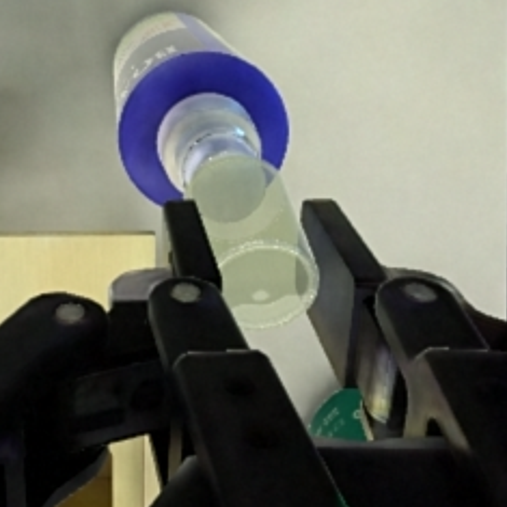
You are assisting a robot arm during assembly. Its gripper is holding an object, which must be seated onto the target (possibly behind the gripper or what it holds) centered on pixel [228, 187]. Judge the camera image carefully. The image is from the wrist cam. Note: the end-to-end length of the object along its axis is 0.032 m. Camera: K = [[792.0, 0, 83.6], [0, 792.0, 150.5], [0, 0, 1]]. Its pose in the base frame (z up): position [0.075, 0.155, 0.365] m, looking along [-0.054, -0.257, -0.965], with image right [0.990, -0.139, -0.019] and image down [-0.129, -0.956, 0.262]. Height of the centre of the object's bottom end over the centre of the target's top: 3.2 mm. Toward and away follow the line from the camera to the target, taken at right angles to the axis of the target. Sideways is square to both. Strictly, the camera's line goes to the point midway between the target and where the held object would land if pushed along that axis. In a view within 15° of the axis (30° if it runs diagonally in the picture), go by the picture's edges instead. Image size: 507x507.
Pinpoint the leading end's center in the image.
(234, 200)
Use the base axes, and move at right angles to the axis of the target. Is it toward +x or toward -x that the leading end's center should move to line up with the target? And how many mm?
-x, 0.7 mm
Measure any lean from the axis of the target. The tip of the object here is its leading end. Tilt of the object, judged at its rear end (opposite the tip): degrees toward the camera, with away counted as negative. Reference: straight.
-12°
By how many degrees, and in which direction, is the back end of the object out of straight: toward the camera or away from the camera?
12°, away from the camera
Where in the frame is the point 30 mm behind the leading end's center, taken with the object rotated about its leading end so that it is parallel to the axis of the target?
(260, 250)
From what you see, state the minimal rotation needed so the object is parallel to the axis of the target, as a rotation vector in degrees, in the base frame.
[-14, 1, 0]
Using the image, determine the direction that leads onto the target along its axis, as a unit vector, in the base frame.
[0.00, 0.00, -1.00]
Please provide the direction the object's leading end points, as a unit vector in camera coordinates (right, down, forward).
[0.00, -0.48, 0.88]
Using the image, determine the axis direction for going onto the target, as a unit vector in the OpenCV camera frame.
[0.02, -0.26, 0.96]
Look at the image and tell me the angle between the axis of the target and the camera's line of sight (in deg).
20°
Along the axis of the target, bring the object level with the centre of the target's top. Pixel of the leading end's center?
(232, 195)
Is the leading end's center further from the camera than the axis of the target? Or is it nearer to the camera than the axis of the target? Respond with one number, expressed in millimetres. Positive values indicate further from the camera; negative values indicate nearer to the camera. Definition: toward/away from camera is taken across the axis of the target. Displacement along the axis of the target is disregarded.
2.2
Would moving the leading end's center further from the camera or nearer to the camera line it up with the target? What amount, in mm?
nearer, 2.2 mm
